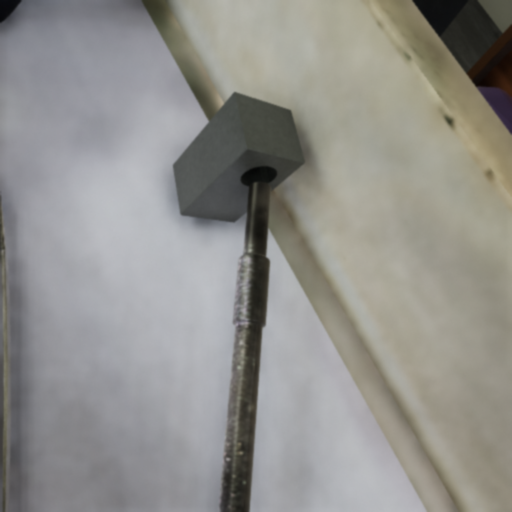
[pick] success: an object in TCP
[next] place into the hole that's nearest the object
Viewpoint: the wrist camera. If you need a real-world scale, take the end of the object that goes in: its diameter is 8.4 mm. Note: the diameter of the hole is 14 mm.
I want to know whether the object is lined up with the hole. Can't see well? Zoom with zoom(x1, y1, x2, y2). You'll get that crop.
zoom(180, 150, 310, 280)
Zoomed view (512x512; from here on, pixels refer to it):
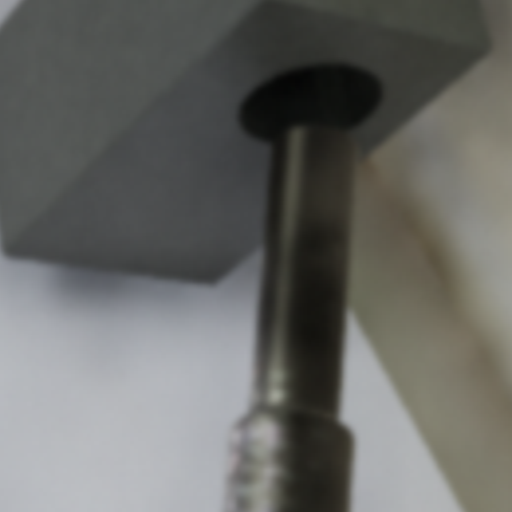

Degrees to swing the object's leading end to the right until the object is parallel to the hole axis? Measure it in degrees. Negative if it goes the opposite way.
-15

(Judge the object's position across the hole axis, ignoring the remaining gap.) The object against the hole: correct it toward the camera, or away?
toward the camera

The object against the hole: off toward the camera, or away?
away

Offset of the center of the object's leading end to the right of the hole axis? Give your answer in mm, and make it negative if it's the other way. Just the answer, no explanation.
-0.4
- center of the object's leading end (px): [315, 146]
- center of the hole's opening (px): [310, 105]
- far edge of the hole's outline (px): [318, 141]
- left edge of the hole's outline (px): [238, 122]
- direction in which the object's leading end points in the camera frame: [0.07, -0.92, 0.39]
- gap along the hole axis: 3.0 mm
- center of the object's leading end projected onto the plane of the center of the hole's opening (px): [309, 120]
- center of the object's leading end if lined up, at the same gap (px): [316, 132]
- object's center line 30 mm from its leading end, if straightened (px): [380, 431]
